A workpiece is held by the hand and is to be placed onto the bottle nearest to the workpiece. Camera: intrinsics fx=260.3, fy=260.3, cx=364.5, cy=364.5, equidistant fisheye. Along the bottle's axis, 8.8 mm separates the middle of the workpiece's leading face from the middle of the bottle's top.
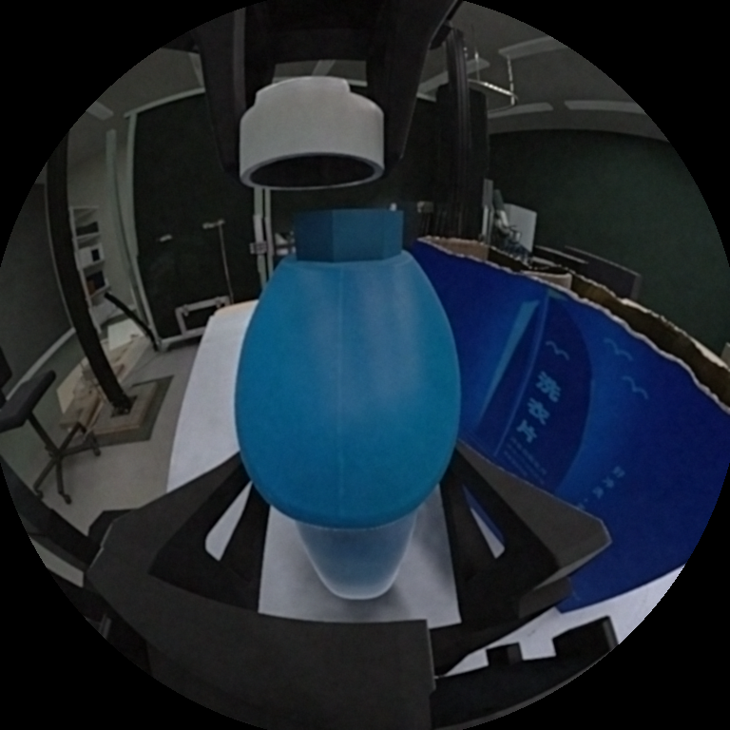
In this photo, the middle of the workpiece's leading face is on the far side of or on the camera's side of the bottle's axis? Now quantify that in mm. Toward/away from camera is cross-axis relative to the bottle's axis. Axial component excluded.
Hard to tell from this view: somewhere between 6 mm to the camera's side and 11 mm to the far side. I'd look again from closer, or from another side.

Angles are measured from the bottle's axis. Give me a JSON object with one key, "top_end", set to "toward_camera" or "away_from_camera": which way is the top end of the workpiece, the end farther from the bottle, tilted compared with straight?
{"top_end": "away_from_camera"}

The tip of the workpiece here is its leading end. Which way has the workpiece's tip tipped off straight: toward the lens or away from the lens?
Toward the lens, by 6°.

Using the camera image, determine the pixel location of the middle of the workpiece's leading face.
(312, 175)

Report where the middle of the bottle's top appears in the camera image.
(345, 210)

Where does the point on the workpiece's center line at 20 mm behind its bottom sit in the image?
(312, 103)

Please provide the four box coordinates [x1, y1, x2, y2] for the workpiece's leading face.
[241, 152, 383, 189]

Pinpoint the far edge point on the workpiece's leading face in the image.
(315, 188)

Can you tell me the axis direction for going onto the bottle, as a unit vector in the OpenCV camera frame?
[0.00, 0.84, 0.55]

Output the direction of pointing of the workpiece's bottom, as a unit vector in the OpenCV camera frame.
[0.01, 0.89, 0.46]

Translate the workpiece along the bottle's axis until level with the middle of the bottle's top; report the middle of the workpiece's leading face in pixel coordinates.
(313, 211)

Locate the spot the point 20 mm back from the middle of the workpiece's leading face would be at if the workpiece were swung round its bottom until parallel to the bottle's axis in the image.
(312, 99)

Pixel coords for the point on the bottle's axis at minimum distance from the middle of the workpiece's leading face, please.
(345, 175)
